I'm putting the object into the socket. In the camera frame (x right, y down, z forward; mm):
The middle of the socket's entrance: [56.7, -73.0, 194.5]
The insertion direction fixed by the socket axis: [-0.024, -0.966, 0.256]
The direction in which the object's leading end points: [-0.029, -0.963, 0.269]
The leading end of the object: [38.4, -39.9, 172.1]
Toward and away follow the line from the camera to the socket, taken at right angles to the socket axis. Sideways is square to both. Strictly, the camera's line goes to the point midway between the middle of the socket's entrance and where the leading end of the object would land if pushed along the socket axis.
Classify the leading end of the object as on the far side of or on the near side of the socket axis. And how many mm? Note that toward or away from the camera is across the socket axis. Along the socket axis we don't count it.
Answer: Near side, 18.3 mm
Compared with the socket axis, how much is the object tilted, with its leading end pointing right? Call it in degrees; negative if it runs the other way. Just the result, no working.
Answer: -0.5
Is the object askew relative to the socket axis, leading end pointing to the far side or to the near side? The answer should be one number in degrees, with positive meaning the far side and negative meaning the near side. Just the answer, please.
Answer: 0.6
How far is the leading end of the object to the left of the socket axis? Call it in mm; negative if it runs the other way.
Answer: 14.4
